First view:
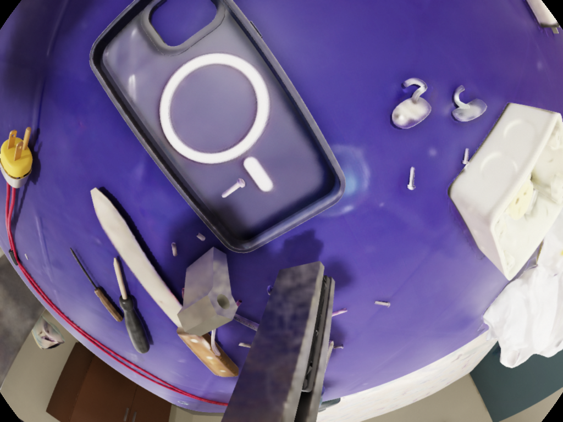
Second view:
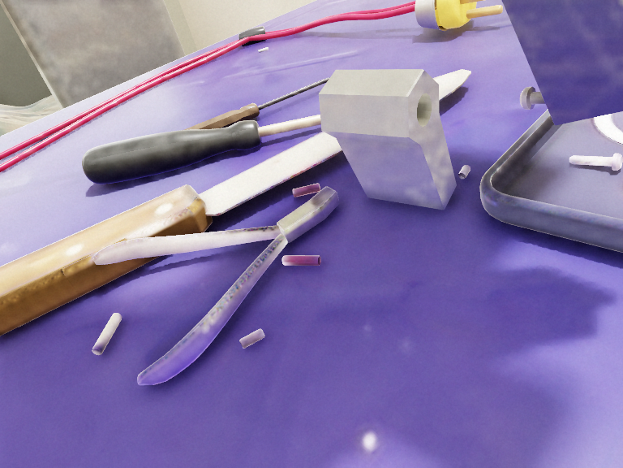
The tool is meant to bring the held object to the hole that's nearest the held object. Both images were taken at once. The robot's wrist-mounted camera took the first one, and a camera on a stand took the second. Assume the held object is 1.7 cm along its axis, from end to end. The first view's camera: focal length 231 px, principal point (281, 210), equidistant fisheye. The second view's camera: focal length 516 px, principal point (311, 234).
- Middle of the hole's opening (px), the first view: (223, 301)
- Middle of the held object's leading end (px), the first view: (269, 291)
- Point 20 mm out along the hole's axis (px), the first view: (250, 285)
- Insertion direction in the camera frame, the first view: [-0.77, 0.59, 0.25]
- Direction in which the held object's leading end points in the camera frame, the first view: [-0.84, 0.44, 0.31]
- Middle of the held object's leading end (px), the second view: (523, 98)
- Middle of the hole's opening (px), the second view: (424, 110)
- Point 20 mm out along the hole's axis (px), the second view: (495, 113)
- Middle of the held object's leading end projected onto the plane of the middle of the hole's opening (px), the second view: (414, 95)
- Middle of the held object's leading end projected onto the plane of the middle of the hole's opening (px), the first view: (228, 314)
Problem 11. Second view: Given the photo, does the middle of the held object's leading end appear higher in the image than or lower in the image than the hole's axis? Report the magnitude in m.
Higher, 0.0037 m
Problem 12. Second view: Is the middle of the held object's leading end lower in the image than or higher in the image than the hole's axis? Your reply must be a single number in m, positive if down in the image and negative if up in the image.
-0.0037
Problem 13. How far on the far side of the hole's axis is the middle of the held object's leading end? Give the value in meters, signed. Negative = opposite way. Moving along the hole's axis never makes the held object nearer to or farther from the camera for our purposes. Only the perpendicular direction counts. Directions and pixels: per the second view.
-0.0067
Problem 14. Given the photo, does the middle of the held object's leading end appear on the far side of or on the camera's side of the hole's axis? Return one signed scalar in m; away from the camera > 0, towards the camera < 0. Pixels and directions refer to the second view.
-0.0067
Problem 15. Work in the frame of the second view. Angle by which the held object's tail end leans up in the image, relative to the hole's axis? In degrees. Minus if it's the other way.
3
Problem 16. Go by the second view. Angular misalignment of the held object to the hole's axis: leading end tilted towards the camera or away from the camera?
Away
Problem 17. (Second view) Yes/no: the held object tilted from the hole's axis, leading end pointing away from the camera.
Yes
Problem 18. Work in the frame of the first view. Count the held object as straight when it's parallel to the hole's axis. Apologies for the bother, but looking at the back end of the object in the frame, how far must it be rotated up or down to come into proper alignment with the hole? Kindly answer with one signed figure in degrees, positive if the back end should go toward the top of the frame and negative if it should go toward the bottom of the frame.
+10°
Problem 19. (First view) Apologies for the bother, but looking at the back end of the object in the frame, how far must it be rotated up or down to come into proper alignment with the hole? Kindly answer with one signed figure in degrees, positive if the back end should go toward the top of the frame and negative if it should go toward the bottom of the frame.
+10°
